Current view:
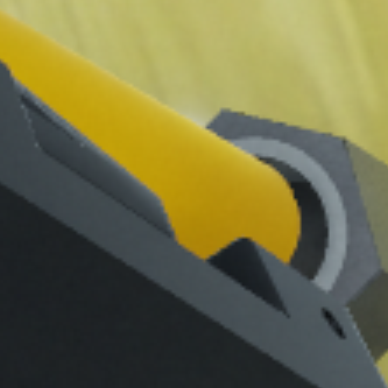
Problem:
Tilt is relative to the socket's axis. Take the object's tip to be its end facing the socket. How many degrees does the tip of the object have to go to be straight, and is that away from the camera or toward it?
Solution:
7.2°, away from the camera
